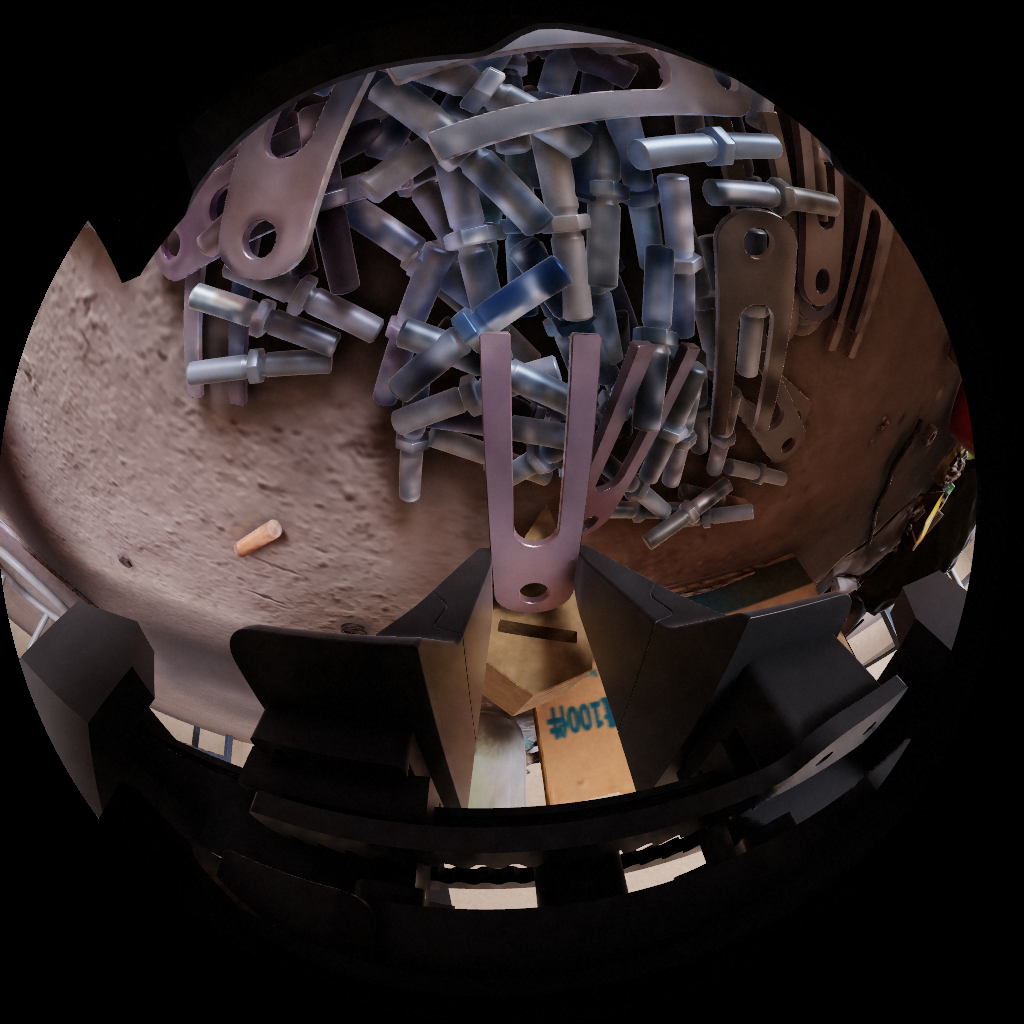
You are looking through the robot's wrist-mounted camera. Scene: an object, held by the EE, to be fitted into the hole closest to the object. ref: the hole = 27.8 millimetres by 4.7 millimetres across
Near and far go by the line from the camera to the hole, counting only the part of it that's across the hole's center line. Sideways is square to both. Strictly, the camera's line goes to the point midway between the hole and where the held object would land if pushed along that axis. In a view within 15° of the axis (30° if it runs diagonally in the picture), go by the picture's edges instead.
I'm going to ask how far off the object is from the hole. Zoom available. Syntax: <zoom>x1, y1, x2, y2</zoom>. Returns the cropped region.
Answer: <zoom>430, 290, 800, 660</zoom>
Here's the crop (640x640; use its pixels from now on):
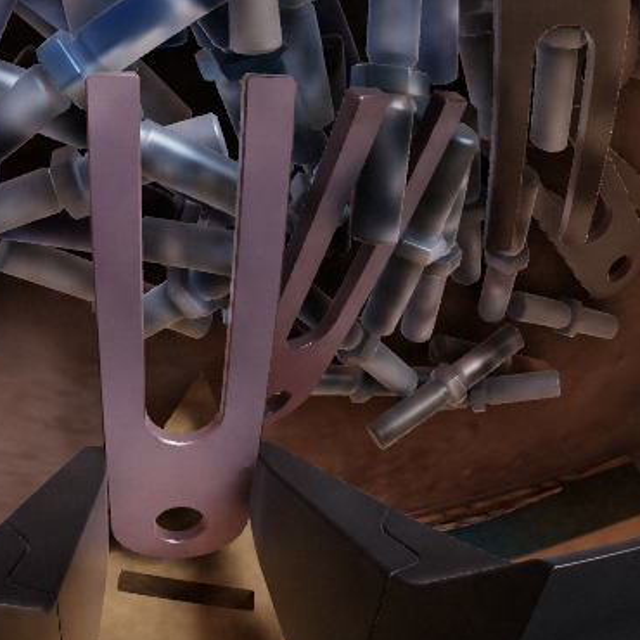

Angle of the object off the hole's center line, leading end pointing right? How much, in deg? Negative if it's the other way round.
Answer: 15

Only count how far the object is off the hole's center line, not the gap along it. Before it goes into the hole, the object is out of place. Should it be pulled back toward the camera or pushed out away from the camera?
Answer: Pulled back

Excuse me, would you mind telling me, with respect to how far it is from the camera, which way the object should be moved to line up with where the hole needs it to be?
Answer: Nearer the camera

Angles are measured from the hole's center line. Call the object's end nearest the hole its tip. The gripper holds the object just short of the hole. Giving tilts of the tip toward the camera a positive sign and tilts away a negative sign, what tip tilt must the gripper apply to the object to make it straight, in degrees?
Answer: -7°

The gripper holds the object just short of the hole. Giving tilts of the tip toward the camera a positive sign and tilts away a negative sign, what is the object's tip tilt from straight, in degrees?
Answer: +7°

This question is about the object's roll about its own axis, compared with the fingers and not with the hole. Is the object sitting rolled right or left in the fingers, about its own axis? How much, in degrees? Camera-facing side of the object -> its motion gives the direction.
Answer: 1° left

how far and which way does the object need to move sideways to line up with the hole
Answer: 5.2 mm right

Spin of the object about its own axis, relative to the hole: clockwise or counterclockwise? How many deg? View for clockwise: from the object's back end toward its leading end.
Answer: 7° counterclockwise

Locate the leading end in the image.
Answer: (177, 553)

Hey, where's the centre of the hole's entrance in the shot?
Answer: (187, 591)

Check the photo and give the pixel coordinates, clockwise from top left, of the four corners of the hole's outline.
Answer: (119, 569), (254, 590), (254, 611), (116, 590)

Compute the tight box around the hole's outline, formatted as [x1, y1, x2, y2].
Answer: [116, 569, 254, 611]

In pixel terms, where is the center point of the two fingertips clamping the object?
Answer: (165, 471)

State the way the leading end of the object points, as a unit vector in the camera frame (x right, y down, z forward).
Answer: [0.01, 0.83, 0.56]

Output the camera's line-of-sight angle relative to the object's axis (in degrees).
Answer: 40

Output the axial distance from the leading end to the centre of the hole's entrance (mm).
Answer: 3.6

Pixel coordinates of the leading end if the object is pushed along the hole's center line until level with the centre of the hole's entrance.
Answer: (173, 561)

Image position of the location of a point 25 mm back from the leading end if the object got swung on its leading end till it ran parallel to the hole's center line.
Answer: (210, 484)
